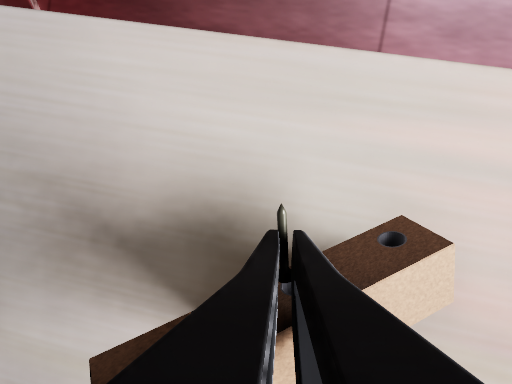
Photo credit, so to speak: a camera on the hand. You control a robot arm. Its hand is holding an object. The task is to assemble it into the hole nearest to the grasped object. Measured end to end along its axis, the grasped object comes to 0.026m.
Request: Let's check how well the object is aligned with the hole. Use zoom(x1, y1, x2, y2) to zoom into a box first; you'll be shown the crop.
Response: zoom(200, 170, 380, 350)
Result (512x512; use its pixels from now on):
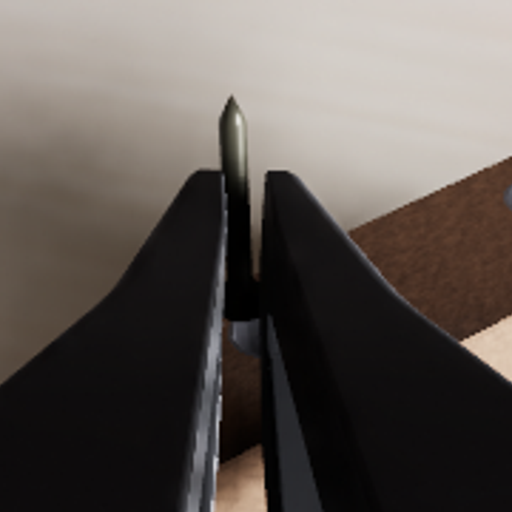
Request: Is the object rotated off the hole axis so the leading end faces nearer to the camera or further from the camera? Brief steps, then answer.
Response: If it were straight, the object would be seen about 51° from end-on
It's seen about 50° from end-on
Its back end leans 51 - 50 = 1° nearer to the camera, so its leading end points further from the camera
Answer: further
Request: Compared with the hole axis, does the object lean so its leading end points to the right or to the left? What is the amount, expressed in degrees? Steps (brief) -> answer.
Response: Leading end at (240, 303)
20 mm back along its center line: (233, 143)
If it were straight, that would be at (207, 144)
The difference has a component of 25.6 px to the right
At about 10.23 px/mm, that's 25.6 / 10.23 = 2.5 mm
Its back end leans asin(2.5 / 20) = 7° that way, so its leading end points to the left
Answer: 7° left
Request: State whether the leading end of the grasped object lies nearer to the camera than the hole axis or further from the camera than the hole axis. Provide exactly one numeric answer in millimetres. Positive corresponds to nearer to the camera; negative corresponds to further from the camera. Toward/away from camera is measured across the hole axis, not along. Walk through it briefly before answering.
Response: Leading end at (240, 303), hole at (272, 327)
Gap along the axis ≈ 7.0 mm
Pushed straight in, it lands at (251, 353)
Its miss has a component of 21.7 px nearer to the camera
Scale that way ≈ 6.13 px/mm
Offset = 21.7 / 6.13 = 3.5 mm
Answer: 3.5
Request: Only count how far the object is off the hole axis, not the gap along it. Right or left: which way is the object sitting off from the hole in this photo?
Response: left
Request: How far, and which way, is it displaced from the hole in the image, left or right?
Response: 2.8 mm left
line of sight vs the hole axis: 50°
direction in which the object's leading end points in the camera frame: [0.07, 0.88, 0.47]
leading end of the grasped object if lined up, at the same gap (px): (262, 277)
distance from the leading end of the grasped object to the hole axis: 4.5 mm
